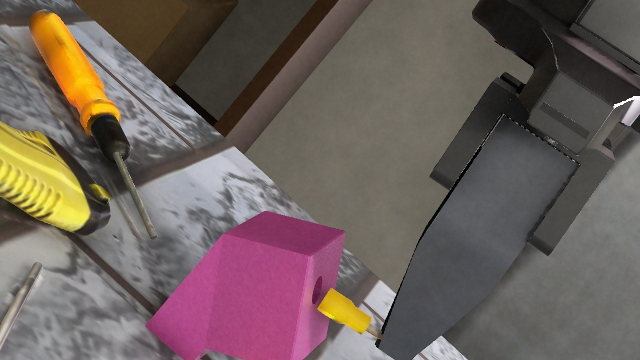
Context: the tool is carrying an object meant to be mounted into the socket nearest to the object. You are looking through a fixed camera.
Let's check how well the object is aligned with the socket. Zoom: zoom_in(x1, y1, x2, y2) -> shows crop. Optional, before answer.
zoom_in(290, 240, 410, 360)
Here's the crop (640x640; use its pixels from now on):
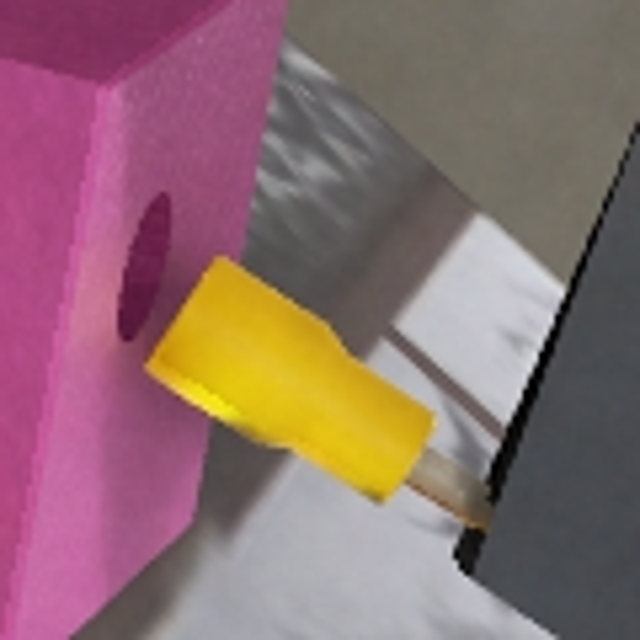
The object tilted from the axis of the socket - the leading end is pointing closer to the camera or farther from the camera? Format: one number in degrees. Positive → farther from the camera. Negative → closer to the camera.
-14
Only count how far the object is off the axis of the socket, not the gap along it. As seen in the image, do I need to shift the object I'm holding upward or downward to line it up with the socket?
upward
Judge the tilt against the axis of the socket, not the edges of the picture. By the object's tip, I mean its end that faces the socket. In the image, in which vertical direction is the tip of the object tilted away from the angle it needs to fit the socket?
Up
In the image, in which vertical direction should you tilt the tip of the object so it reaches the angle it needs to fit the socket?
Down
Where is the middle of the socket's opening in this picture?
(144, 267)
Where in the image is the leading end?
(180, 311)
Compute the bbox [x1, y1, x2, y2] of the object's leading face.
[142, 253, 218, 369]
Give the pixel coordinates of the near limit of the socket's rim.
(126, 262)
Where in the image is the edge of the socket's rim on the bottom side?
(124, 343)
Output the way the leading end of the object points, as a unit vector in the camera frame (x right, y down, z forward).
[-0.84, -0.54, 0.05]
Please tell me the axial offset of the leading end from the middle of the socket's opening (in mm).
2.7 mm
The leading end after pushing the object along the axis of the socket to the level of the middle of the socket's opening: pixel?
(136, 299)
